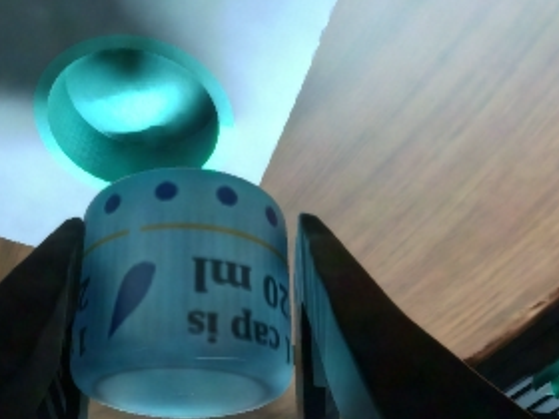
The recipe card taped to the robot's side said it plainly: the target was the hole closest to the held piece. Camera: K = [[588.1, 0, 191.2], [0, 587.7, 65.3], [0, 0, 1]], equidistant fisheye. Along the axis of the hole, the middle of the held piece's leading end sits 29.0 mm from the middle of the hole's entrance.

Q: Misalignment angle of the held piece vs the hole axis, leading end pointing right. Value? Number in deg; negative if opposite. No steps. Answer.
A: -5.5
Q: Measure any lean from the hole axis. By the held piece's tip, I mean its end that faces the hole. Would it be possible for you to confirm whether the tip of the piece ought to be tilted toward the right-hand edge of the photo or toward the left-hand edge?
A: It ought to be tilted toward the right-hand edge.
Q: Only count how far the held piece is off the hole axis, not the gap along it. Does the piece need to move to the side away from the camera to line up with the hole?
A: Yes
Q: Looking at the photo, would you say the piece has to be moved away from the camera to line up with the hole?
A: Yes
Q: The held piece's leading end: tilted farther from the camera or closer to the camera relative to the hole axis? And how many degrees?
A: closer, 8.0°
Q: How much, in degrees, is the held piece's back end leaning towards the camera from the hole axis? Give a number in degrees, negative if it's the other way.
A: -8.0
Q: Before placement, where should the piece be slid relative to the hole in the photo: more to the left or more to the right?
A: It should be slid more to the left.
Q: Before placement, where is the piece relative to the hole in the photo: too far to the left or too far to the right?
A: It's too far to the right.
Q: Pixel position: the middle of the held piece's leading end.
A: [184, 225]
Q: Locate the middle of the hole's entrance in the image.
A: [131, 124]
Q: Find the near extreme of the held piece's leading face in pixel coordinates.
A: [204, 163]
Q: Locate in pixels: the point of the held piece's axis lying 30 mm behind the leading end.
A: [181, 394]
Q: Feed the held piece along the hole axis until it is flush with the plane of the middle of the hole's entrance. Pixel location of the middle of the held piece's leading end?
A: [197, 123]
